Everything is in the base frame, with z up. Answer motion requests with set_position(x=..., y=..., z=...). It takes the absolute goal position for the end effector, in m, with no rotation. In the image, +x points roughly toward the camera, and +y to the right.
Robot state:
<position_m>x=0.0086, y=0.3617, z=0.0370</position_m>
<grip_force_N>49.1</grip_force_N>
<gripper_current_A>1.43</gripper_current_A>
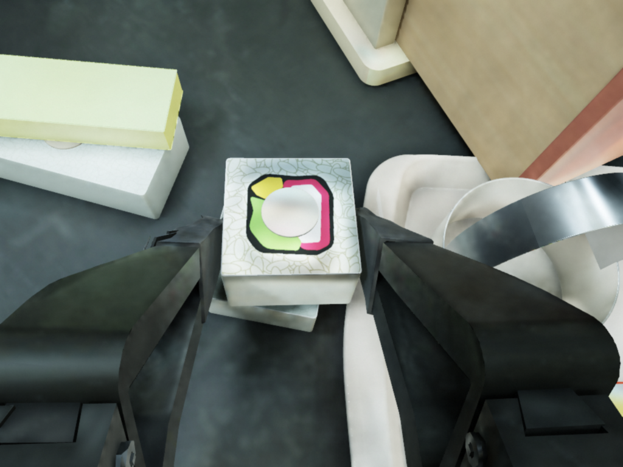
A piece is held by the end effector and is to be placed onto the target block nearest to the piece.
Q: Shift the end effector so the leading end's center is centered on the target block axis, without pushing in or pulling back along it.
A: set_position(x=0.0083, y=0.3555, z=0.0370)

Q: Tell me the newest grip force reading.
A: 49.1 N
